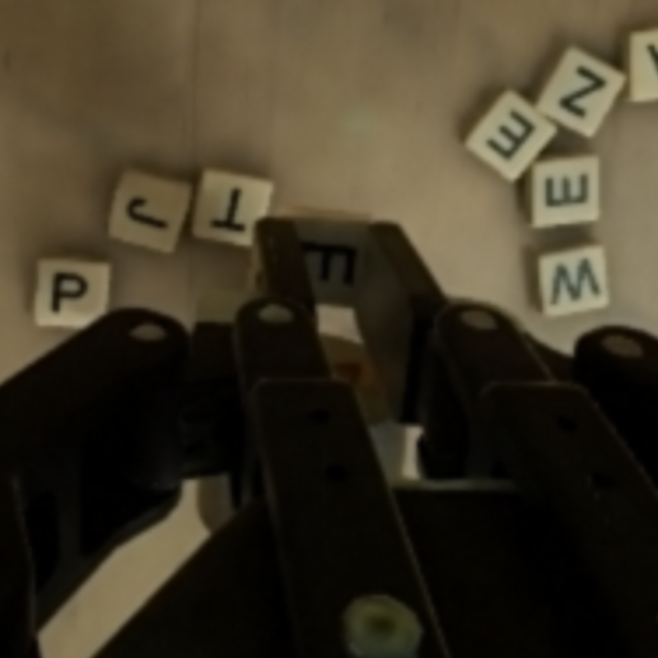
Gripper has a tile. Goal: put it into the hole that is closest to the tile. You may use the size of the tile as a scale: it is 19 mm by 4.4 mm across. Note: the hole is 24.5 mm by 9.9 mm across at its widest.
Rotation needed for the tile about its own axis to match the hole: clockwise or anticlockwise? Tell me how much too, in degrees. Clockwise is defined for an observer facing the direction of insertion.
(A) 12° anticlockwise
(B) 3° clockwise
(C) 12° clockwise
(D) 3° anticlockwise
A
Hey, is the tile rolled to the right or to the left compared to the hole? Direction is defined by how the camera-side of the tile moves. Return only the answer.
Left
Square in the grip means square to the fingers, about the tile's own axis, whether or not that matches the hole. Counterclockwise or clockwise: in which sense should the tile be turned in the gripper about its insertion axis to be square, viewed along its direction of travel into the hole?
Counterclockwise
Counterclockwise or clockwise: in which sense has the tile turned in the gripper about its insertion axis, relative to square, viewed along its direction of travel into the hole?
Clockwise
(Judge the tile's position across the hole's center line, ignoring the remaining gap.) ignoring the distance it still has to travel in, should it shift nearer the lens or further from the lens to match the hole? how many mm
nearer the lens, 3.6 mm
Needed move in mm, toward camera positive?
3.6 mm
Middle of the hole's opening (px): (305, 373)
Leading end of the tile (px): (319, 302)
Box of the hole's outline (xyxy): [242, 361, 372, 386]
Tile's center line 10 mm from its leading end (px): (323, 255)
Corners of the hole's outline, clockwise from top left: (242, 361), (360, 362), (372, 386), (247, 385)
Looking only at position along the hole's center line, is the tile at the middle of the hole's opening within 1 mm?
No
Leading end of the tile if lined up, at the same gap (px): (310, 308)
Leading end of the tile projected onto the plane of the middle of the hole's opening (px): (314, 366)
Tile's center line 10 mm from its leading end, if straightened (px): (322, 254)
